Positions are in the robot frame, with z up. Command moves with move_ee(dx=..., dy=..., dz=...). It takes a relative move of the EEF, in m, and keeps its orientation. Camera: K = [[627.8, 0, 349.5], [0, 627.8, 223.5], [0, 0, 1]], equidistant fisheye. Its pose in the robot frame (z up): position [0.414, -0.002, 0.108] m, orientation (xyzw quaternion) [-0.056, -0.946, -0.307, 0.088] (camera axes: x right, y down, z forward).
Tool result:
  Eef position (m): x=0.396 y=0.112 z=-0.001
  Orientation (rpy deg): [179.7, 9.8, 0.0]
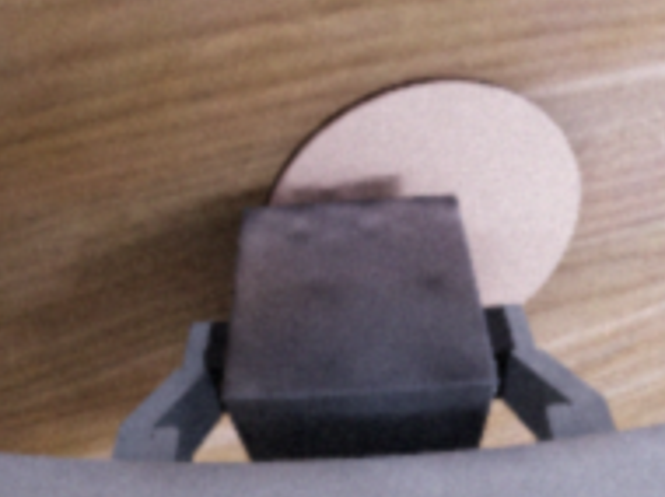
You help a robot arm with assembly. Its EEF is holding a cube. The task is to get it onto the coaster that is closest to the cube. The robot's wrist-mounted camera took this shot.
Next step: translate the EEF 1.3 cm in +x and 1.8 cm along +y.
move_ee(dx=0.013, dy=0.018, dz=0.000)
